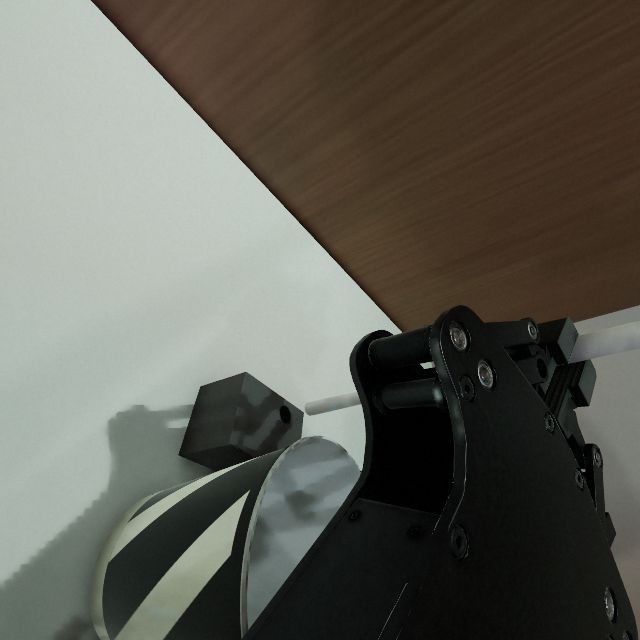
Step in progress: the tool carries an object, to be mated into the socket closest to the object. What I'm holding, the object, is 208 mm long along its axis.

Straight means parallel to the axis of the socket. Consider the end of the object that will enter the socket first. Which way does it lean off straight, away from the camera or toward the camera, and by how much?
Away from the camera, 15°

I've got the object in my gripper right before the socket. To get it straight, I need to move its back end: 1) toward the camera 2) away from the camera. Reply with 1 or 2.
2

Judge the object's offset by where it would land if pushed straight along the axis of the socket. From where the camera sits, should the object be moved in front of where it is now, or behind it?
behind

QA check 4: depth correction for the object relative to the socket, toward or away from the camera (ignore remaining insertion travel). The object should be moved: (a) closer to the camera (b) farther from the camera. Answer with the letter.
b

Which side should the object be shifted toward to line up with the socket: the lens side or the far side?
the far side
